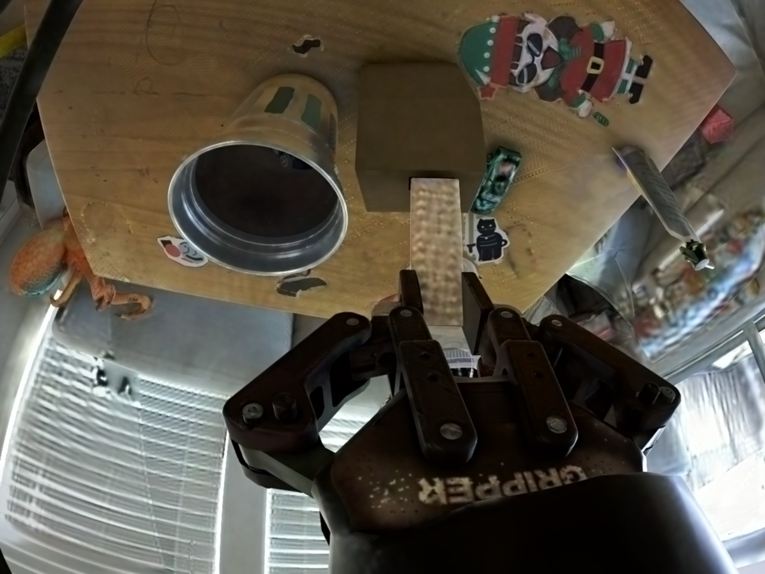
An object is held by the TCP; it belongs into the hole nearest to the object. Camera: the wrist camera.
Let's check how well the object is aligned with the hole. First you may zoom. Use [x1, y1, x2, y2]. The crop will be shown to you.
[280, 120, 550, 390]
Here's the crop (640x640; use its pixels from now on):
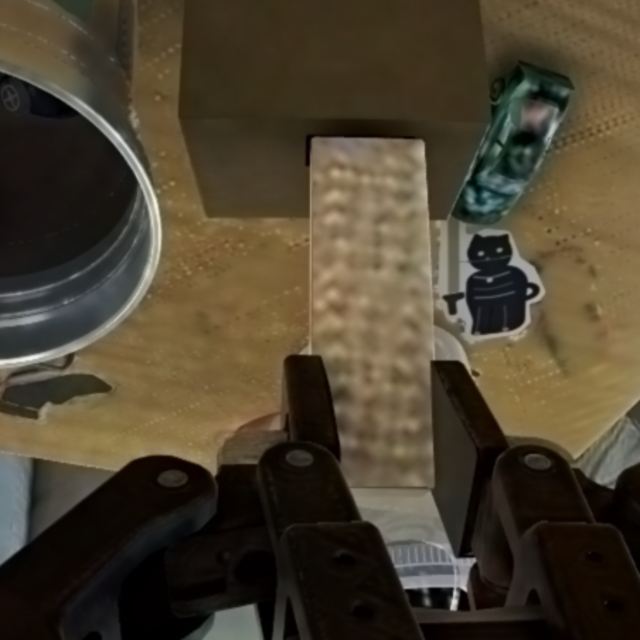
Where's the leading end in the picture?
(365, 153)
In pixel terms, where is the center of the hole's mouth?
(363, 151)
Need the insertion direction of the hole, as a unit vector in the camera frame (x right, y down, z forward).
[0.02, -0.99, 0.17]
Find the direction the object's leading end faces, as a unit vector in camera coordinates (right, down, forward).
[0.03, -0.97, 0.23]
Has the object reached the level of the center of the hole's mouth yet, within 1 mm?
no
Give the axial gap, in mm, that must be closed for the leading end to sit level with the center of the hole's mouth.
3.5 mm
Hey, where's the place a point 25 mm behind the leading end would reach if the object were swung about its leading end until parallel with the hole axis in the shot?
(368, 259)
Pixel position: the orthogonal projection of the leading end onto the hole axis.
(364, 165)
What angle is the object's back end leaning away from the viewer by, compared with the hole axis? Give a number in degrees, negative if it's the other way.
-4
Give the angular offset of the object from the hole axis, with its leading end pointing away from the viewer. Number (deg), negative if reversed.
4
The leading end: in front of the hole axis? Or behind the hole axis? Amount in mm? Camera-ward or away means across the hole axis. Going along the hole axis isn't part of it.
6.6 mm in front
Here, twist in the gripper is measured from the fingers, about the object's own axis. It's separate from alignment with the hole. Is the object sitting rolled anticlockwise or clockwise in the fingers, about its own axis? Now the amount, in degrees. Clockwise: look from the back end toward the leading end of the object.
5° anticlockwise
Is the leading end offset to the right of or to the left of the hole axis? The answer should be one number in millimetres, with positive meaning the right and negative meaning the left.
0.4
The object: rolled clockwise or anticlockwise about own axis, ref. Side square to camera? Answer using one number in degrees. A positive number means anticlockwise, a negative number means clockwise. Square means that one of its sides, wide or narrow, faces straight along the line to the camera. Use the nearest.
-5
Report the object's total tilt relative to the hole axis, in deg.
4
